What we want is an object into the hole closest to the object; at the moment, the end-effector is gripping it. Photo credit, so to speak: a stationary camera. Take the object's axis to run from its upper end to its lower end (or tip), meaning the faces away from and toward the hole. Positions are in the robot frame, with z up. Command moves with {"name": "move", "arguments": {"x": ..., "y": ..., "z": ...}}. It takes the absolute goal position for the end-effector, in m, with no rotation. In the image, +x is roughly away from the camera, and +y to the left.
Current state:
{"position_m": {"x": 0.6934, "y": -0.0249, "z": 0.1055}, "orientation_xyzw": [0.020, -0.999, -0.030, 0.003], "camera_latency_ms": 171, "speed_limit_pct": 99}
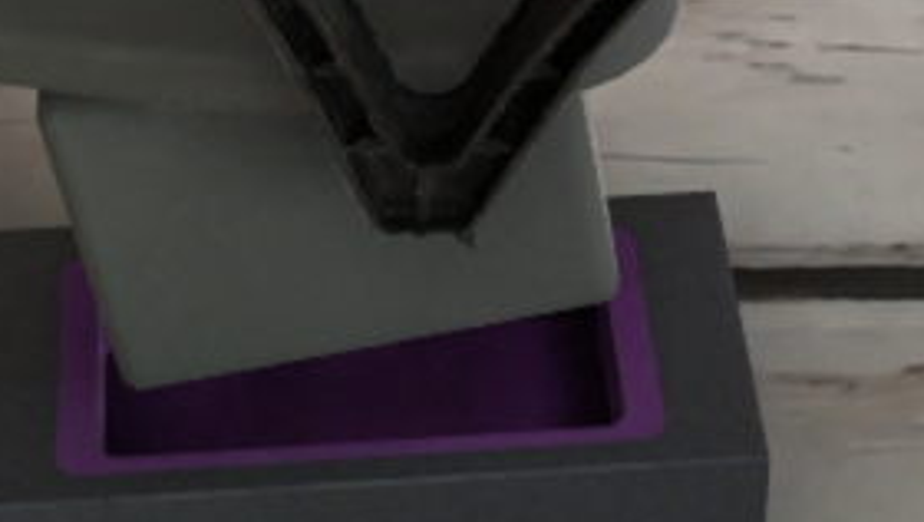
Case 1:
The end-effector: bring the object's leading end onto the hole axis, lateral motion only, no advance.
{"name": "move", "arguments": {"x": 0.6899, "y": -0.0233, "z": 0.1055}}
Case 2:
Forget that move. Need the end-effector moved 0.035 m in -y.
{"name": "move", "arguments": {"x": 0.6934, "y": -0.0599, "z": 0.1055}}
